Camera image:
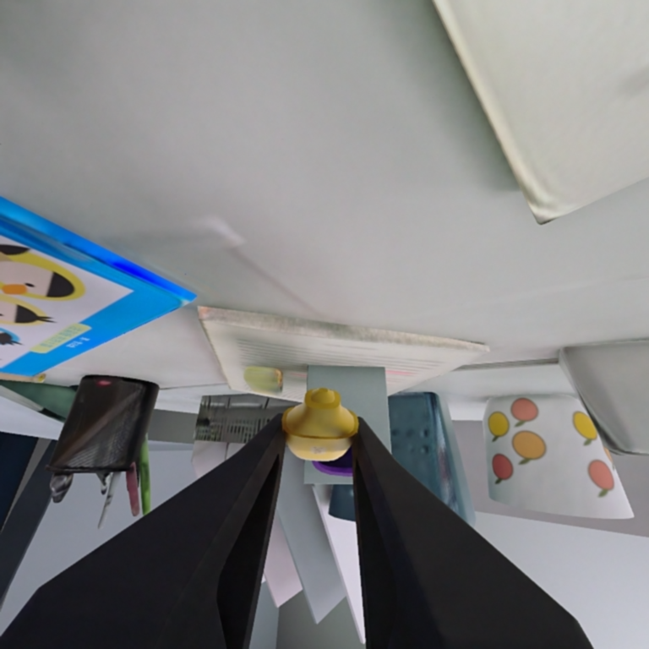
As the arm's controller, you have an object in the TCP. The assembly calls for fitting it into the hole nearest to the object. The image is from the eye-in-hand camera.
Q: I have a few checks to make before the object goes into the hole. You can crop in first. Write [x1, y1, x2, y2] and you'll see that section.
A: [240, 400, 430, 590]
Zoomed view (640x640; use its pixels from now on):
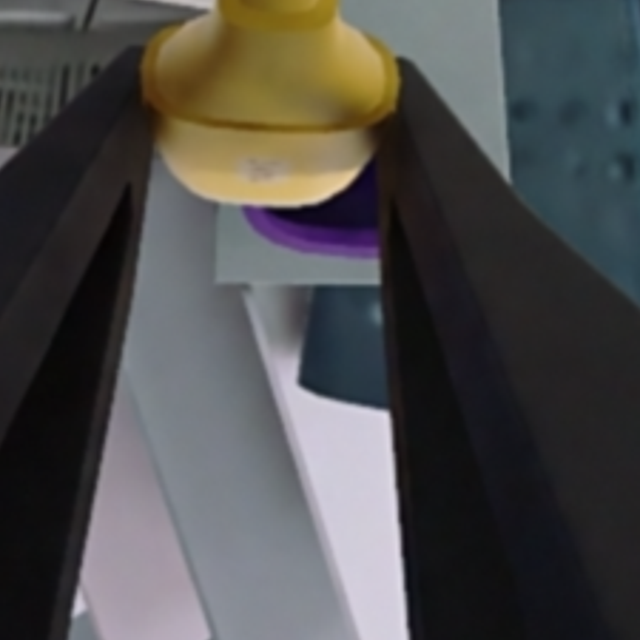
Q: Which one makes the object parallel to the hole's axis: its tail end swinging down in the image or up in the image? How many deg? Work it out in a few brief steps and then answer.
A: Leading end at (261, 166)
50 mm back along its center line: (266, 109)
If it were straight, that would be at (274, 183)
The difference has a component of 74.2 px up in the image
At about 9.64 px/mm, that's 74.2 / 9.64 = 7.7 mm
Its tail end leans asin(7.7 / 50) = 9° that way, so its leading end points down in the image
Final answer: 9 degrees down
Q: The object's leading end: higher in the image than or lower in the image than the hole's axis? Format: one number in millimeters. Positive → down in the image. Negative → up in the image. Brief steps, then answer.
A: Leading end at (261, 166), hole at (355, 188)
Gap along the axis ≈ 9.5 mm
Pushed straight in, it lands at (259, 164)
Its miss has a component of 24.5 px up in the image
Scale that way ≈ 6.49 px/mm
Offset = 24.5 / 6.49 = 3.8 mm
Final answer: -3.8
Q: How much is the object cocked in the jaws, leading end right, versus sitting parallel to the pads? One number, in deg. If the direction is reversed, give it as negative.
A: -1
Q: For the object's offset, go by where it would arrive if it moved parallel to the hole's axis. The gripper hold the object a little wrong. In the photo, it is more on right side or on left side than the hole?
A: Left side
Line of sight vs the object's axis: 7 degrees
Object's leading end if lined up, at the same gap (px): (363, 192)
